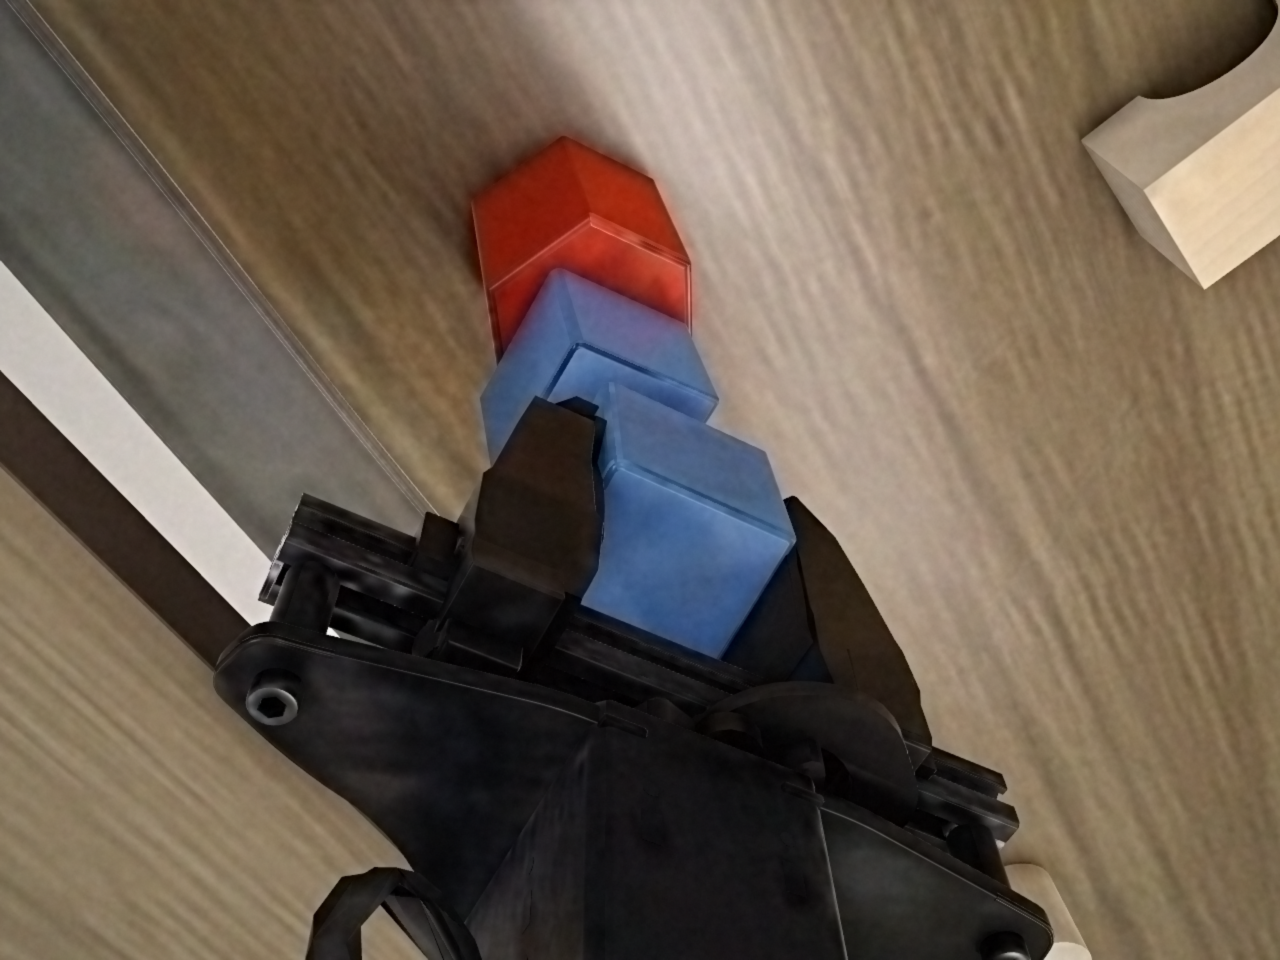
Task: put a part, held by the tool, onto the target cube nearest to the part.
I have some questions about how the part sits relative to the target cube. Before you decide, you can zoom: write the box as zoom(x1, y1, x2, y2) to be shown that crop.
zoom(400, 230, 880, 710)
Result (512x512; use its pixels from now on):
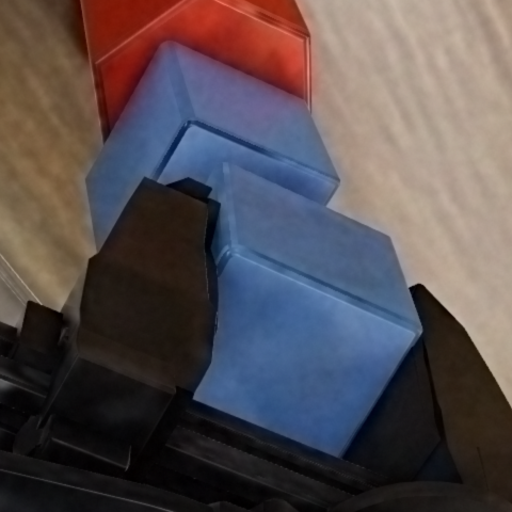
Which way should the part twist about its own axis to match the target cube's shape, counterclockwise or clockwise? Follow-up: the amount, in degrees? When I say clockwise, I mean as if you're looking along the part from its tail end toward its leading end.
clockwise, 2 degrees
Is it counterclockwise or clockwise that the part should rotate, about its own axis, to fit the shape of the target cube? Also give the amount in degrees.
clockwise, 2 degrees
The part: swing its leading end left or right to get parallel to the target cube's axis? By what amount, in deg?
left, 4 degrees
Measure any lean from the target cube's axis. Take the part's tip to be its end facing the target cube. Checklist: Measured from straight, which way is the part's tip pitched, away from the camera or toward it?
The tip is pitched 9° away from the camera.
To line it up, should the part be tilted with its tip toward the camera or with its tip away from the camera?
Tilt it 9° with its tip toward the camera.
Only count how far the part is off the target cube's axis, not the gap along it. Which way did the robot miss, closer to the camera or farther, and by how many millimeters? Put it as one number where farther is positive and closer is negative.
+3.1 mm
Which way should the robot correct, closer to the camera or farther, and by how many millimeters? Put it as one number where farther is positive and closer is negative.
-3.1 mm
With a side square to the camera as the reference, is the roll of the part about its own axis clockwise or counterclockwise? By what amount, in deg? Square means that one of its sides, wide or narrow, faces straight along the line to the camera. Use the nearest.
clockwise, 35 degrees
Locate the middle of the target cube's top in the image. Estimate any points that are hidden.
(220, 226)
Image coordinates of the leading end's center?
(261, 279)
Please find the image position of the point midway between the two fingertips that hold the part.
(275, 302)
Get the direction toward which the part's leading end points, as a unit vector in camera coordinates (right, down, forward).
[-0.06, -0.43, 0.90]
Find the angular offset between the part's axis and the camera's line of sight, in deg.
26 degrees
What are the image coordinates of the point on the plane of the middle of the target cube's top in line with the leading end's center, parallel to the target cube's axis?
(248, 235)
